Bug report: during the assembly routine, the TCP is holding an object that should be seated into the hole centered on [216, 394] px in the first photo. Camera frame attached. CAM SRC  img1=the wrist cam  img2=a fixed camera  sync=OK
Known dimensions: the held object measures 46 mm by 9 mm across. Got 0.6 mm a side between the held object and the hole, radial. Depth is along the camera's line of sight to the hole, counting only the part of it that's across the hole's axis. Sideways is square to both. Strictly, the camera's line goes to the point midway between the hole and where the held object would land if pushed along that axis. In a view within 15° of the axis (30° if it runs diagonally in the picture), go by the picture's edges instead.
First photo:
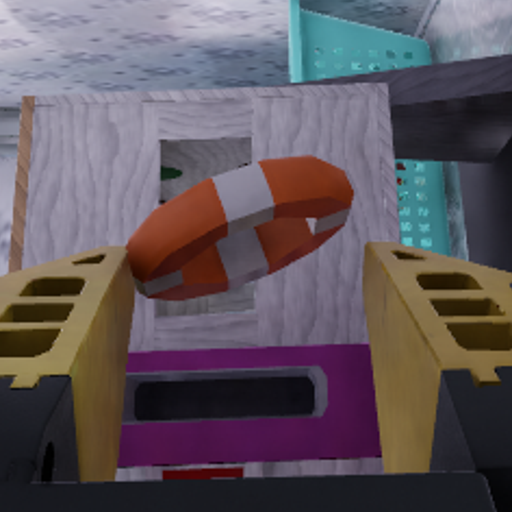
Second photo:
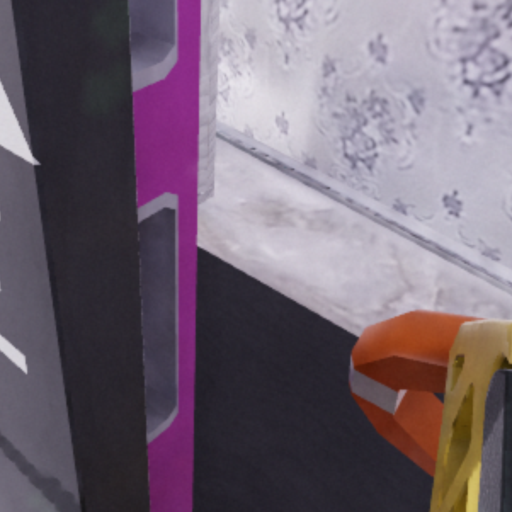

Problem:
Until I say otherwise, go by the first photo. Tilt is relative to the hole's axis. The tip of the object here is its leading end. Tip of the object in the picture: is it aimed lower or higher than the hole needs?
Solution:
lower

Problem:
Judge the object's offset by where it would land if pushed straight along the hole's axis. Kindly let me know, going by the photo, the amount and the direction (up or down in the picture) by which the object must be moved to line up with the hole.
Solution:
Down, 25.6 mm

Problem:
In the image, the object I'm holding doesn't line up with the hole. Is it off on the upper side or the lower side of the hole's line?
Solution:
upper

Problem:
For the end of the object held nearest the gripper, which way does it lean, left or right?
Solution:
right

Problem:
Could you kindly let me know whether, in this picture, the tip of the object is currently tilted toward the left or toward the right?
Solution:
The tip is tilted toward the left.

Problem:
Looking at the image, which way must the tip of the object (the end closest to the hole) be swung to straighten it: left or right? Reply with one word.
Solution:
right

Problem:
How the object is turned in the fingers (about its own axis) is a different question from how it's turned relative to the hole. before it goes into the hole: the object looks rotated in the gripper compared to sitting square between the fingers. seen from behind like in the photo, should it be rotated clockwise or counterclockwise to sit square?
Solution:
clockwise

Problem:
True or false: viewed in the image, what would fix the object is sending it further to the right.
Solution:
False

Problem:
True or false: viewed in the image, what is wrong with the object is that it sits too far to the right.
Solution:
True

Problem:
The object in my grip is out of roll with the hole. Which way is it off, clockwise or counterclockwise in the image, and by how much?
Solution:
Counterclockwise, by 19.3°.

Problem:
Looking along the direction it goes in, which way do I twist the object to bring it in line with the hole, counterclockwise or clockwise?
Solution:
Twist it 19.3° clockwise.
